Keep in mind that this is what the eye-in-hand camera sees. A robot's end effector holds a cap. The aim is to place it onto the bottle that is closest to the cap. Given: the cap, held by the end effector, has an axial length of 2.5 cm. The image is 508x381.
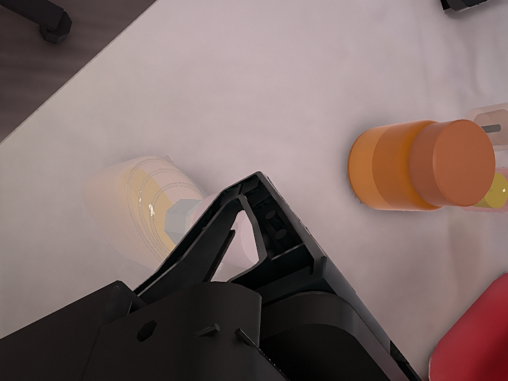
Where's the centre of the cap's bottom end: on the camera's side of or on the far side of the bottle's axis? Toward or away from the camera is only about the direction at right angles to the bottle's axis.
Far side

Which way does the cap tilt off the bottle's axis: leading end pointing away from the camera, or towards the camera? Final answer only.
Towards

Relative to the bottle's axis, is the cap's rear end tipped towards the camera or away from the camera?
Away
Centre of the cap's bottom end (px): (221, 226)
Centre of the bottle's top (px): (209, 225)
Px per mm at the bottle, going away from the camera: 3.0
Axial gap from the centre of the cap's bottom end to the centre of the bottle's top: 4 mm
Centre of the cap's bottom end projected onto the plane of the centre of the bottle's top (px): (216, 226)
